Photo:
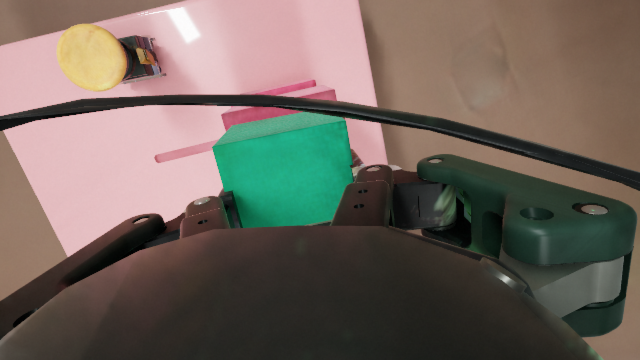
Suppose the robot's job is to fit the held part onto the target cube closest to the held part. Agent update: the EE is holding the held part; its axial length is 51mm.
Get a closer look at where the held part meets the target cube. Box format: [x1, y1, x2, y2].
[170, 40, 410, 280]
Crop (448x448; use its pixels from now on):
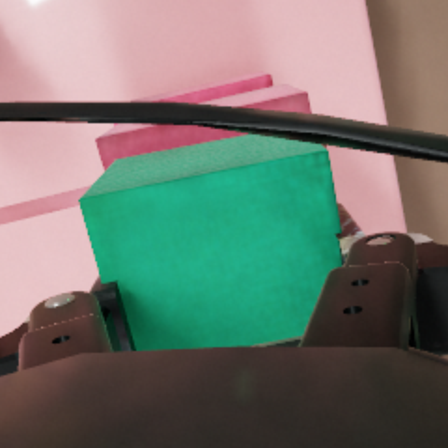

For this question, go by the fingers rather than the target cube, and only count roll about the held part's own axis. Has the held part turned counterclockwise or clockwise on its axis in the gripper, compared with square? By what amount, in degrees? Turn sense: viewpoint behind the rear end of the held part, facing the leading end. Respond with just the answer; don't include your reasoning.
clockwise, 1°

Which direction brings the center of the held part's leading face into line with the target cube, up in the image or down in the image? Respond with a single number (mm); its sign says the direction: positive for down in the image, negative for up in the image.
-0.1

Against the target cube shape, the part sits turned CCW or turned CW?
CW

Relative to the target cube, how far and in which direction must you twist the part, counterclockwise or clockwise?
Twist it 2° counterclockwise.

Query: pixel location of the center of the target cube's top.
(226, 220)

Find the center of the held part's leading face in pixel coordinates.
(226, 229)

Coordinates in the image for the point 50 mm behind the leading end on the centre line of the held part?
(230, 291)

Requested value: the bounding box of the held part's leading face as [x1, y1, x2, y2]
[114, 123, 328, 327]

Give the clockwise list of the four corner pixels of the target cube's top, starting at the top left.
(93, 138), (308, 90), (347, 293), (151, 338)

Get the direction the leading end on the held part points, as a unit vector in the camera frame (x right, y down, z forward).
[-0.09, -0.29, 0.95]

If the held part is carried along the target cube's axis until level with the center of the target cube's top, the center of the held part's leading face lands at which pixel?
(226, 220)

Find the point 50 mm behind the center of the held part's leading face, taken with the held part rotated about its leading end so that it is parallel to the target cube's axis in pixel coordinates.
(227, 291)
